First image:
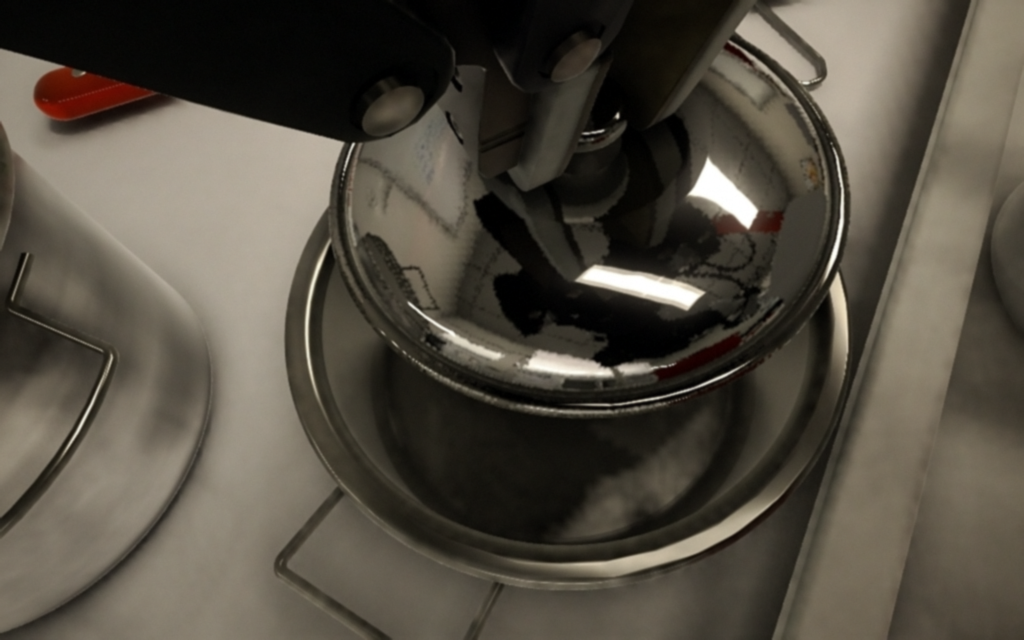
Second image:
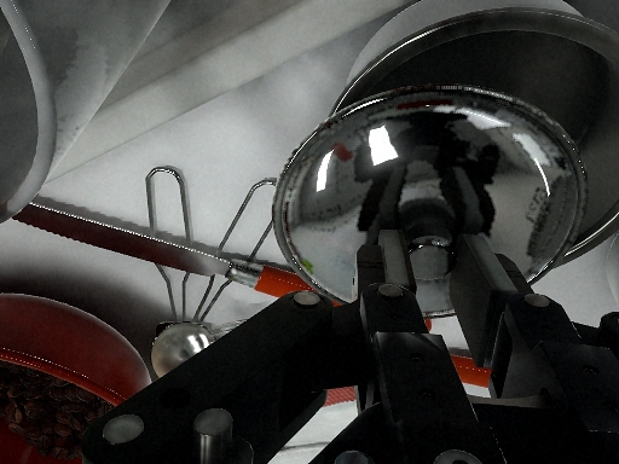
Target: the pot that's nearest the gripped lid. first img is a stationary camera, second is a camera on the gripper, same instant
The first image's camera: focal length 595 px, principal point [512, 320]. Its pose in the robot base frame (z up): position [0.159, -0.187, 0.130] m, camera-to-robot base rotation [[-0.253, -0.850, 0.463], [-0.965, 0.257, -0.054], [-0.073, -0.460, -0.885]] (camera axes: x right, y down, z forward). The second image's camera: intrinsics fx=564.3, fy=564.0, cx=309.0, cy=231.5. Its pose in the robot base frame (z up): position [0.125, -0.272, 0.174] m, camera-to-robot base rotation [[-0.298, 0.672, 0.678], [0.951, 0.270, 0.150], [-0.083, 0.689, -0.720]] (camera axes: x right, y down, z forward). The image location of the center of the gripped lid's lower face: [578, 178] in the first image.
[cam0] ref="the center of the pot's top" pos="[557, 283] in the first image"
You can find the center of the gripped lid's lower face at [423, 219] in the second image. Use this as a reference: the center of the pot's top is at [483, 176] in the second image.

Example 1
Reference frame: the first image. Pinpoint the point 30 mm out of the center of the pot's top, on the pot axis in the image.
[555, 168]
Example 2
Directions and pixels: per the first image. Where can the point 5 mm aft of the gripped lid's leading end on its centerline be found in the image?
[578, 160]
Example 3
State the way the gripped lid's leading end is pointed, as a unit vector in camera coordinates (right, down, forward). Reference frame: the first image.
[0.09, 0.45, 0.89]
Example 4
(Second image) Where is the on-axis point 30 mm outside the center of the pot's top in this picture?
[500, 248]
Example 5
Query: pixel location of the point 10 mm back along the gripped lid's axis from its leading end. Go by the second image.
[426, 241]
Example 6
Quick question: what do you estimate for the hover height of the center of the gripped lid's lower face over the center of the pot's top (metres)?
0.0026 m
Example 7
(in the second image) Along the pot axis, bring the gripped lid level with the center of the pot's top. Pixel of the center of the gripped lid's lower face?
[423, 213]
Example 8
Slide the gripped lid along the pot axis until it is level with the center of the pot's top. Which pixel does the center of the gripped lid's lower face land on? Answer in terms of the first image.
[577, 187]
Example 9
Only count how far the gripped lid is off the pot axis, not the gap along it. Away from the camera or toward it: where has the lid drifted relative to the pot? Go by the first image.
Away from it
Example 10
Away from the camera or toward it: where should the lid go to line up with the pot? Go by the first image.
Toward it
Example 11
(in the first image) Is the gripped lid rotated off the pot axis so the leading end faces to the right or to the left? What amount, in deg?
Right, 1°
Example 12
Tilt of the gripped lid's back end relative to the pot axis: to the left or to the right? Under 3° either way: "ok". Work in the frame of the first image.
ok
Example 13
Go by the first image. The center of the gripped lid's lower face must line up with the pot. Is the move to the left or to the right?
Left
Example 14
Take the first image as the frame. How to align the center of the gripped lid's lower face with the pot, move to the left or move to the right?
Left
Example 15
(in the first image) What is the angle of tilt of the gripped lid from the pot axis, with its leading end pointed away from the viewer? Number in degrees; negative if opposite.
1
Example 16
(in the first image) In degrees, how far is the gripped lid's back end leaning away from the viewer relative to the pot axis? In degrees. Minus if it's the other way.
-1
